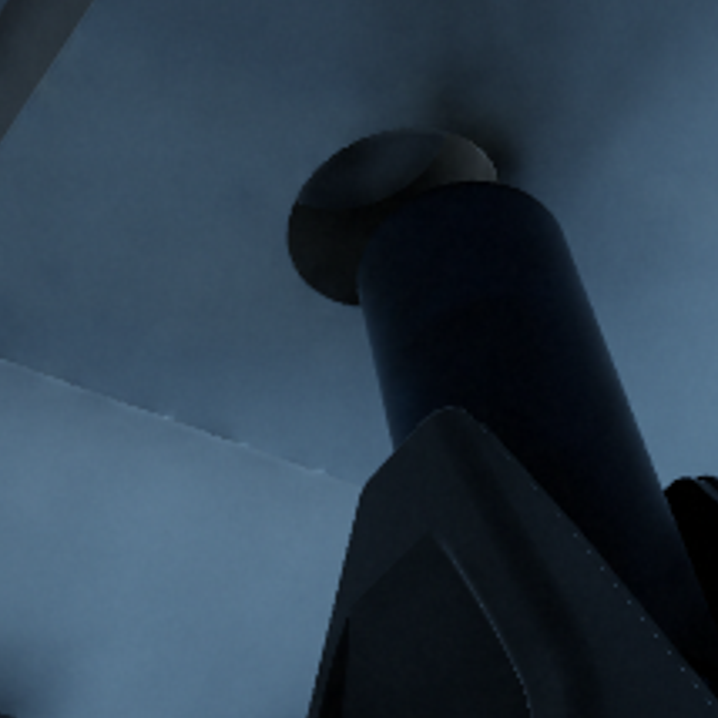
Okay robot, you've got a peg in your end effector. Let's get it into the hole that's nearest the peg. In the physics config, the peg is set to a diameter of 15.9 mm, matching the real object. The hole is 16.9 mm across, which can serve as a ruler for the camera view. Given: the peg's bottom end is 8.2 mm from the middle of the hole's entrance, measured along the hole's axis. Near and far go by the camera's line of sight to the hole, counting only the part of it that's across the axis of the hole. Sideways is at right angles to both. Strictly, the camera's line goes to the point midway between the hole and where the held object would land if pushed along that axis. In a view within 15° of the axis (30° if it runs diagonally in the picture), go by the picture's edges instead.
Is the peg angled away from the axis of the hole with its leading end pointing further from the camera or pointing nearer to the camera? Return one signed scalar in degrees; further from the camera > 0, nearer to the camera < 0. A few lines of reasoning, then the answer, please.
If it were straight, the peg would be seen about 42° from end-on
It's seen about 35° from end-on
Its back end leans 42 - 35 = 7° nearer to the camera, so its leading end points further from the camera
=> 7
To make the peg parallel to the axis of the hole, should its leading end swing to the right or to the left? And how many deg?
left, 5°
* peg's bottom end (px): [462, 269]
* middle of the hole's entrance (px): [395, 221]
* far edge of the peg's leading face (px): [496, 347]
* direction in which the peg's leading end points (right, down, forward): [-0.08, -0.56, 0.82]
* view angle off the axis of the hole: 40°
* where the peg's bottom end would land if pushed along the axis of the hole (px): [431, 205]
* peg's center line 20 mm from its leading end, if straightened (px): [547, 448]
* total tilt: 9°
